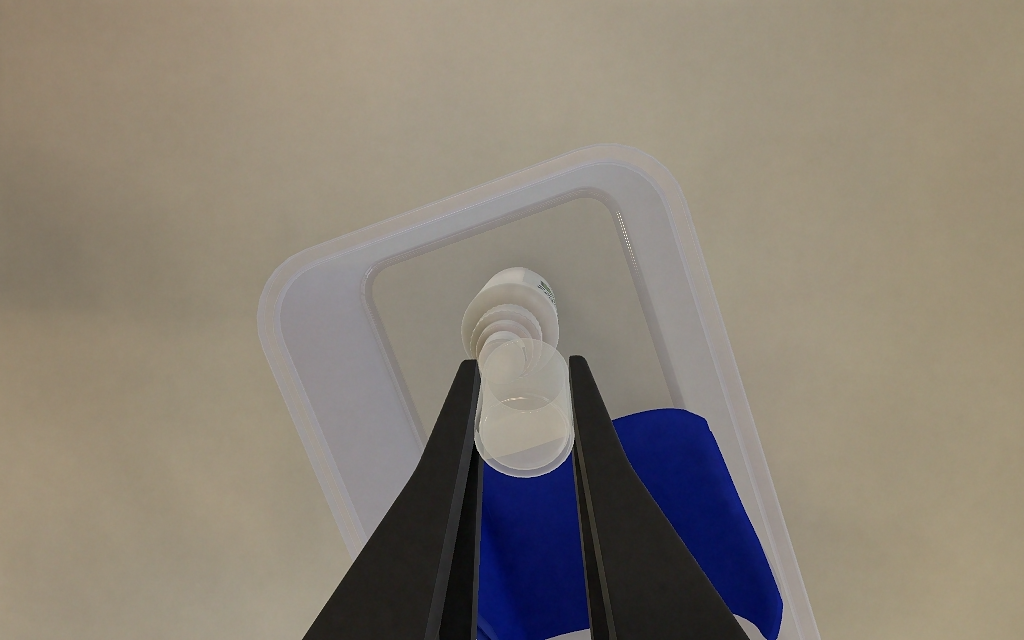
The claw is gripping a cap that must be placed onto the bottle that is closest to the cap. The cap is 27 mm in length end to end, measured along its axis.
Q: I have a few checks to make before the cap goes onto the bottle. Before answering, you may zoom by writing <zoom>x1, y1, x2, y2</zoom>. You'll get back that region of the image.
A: <zoom>430, 290, 620, 480</zoom>
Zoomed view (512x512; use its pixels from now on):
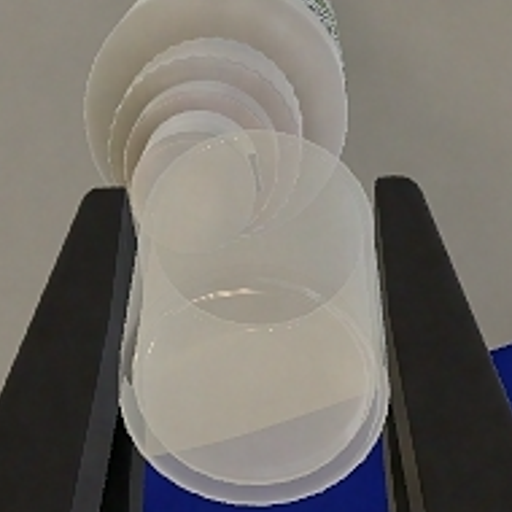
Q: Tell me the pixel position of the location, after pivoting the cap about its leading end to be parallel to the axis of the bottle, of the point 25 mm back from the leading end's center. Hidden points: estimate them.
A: (248, 316)
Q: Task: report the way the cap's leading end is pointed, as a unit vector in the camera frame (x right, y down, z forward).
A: [0.03, -0.40, 0.92]
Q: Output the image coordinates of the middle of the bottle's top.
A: (192, 195)
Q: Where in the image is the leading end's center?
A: (257, 232)
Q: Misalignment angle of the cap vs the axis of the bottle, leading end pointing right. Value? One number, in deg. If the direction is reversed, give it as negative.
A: -1
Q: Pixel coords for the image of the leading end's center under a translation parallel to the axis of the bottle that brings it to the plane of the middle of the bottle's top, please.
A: (263, 173)
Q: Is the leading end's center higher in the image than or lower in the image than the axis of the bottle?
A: Higher
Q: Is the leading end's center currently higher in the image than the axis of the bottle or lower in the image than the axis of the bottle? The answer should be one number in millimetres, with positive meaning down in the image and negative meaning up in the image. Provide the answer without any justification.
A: -2.5
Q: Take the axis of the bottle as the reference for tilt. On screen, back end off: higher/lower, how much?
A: Lower, 14°
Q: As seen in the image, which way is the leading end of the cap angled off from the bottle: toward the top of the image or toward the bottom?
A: top
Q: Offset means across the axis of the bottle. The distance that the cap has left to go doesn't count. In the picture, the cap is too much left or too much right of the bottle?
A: Too much right
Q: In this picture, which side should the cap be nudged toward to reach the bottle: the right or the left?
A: It should be nudged toward the left.
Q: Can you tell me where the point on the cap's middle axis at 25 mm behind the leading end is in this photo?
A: (253, 387)
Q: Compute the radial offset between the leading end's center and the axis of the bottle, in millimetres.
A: 8.1 mm
